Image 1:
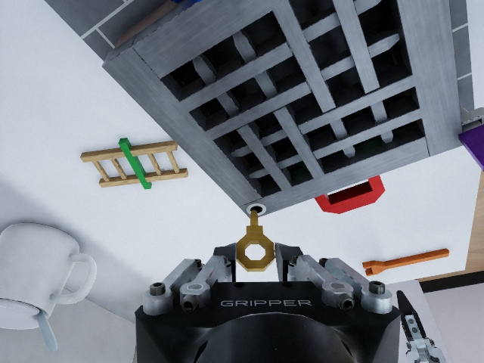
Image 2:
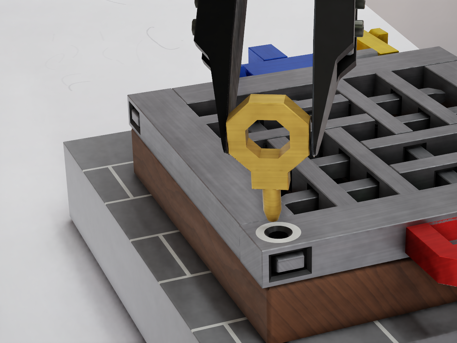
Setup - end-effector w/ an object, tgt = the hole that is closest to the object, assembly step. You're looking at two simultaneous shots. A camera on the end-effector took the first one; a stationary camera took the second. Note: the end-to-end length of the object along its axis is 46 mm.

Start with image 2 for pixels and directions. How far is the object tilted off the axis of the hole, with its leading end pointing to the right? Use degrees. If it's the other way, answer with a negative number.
2
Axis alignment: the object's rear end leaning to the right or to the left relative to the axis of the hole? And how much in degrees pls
2° left
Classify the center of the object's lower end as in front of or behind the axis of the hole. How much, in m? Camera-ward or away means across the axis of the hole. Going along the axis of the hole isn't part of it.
0.0030 m behind
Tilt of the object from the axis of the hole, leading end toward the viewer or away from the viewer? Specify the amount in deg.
8° away
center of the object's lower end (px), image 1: [253, 211]
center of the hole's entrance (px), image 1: [256, 209]
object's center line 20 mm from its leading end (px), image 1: [254, 235]
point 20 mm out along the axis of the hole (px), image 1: [257, 231]
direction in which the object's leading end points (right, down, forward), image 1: [-0.01, -0.82, 0.57]
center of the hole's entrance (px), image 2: [278, 232]
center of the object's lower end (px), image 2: [272, 219]
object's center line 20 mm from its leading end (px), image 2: [270, 168]
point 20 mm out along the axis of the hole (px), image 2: [277, 177]
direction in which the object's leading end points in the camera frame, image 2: [0.06, 0.84, 0.53]
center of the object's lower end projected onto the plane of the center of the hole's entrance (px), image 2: [273, 228]
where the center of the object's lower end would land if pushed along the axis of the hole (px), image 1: [253, 207]
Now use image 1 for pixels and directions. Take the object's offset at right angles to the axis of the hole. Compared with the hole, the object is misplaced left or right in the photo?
Left
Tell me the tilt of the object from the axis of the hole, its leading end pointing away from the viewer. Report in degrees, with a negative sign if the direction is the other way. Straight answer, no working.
-8
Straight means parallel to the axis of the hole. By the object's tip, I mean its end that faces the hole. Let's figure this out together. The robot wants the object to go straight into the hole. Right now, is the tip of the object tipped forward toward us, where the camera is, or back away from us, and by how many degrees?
Forward toward us, 8 degrees.
